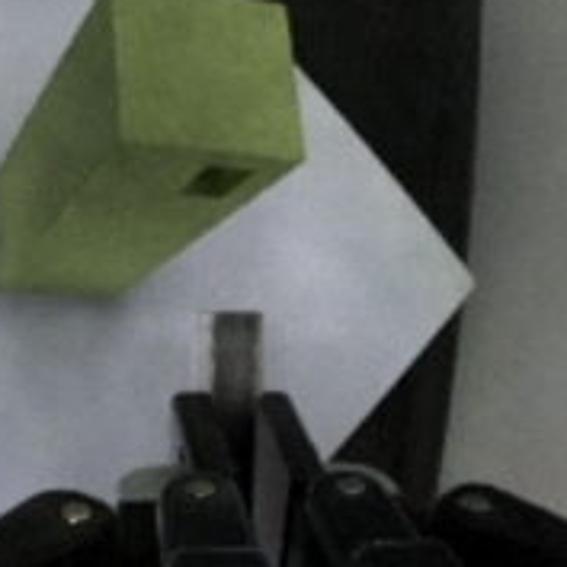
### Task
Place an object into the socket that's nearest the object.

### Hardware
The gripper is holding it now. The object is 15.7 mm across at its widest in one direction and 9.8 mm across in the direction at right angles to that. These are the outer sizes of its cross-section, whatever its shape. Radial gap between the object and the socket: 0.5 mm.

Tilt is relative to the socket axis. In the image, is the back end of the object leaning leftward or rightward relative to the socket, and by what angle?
Leftward, 5°
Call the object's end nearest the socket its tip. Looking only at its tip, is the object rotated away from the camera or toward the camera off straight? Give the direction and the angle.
Toward the camera, 10°
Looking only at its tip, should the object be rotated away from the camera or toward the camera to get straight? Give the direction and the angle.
Away from the camera, 10°
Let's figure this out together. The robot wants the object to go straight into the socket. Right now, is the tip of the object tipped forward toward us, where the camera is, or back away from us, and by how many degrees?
Forward toward us, 10 degrees.
